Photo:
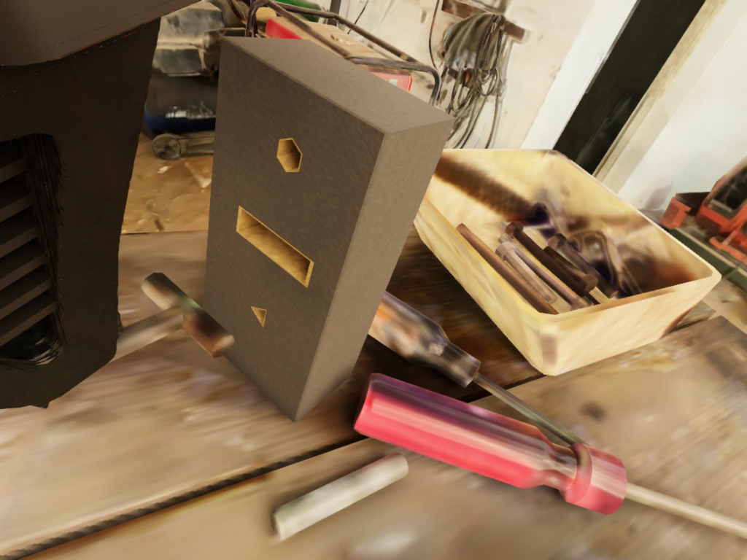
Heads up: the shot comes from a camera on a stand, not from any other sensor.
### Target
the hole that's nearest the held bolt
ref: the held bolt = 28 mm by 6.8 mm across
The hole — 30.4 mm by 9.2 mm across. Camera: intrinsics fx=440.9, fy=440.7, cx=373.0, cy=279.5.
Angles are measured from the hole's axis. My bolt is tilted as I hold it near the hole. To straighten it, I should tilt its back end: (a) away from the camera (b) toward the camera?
a
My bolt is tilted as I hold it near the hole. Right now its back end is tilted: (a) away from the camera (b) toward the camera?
b
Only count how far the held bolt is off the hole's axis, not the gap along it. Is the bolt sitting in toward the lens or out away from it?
in
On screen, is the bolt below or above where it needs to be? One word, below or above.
below
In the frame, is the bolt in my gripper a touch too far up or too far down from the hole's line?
down
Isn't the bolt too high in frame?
No
